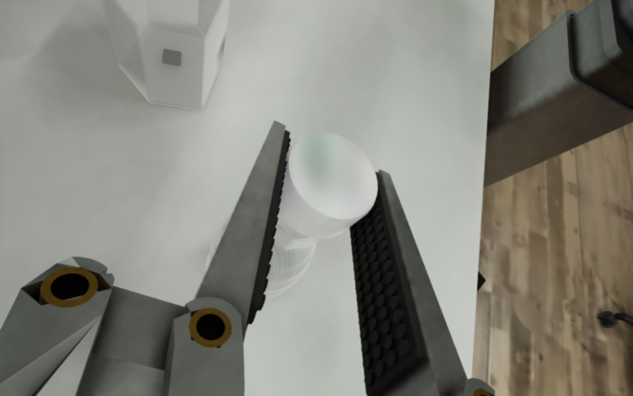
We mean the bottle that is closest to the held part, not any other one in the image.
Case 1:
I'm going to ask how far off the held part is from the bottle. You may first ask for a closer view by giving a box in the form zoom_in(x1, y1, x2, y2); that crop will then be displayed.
zoom_in(230, 110, 390, 270)
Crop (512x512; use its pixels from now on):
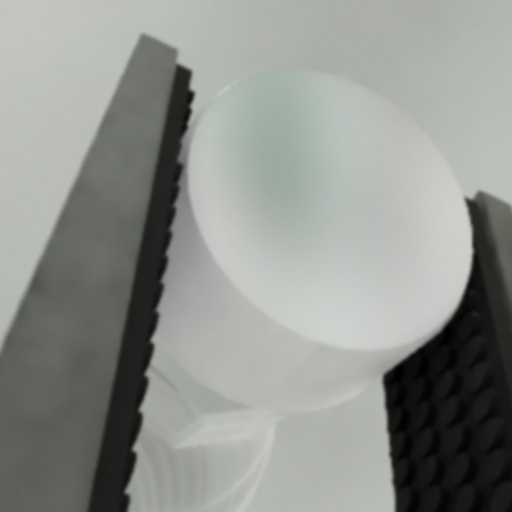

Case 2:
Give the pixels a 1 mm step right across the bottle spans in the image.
7.8

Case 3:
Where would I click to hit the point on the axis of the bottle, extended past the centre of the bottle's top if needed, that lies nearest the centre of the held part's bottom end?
(255, 290)

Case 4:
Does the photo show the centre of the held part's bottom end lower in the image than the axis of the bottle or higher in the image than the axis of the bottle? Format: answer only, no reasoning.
Higher

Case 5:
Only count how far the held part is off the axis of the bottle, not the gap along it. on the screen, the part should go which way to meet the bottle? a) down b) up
a

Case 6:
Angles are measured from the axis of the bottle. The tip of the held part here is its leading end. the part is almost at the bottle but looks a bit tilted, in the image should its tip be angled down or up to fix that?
its tip should be angled up.

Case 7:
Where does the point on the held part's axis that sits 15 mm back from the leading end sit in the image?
(322, 218)

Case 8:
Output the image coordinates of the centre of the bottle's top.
(228, 317)

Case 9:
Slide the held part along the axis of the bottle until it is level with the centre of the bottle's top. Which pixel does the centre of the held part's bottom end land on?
(236, 307)

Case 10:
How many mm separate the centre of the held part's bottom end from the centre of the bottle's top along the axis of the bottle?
11 mm

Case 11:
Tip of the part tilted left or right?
Left

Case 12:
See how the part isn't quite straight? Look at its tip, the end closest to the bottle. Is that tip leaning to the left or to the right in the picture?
Left

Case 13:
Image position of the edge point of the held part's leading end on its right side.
(390, 299)

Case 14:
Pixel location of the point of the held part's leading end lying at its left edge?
(127, 258)

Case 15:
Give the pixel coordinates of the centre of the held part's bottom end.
(265, 280)
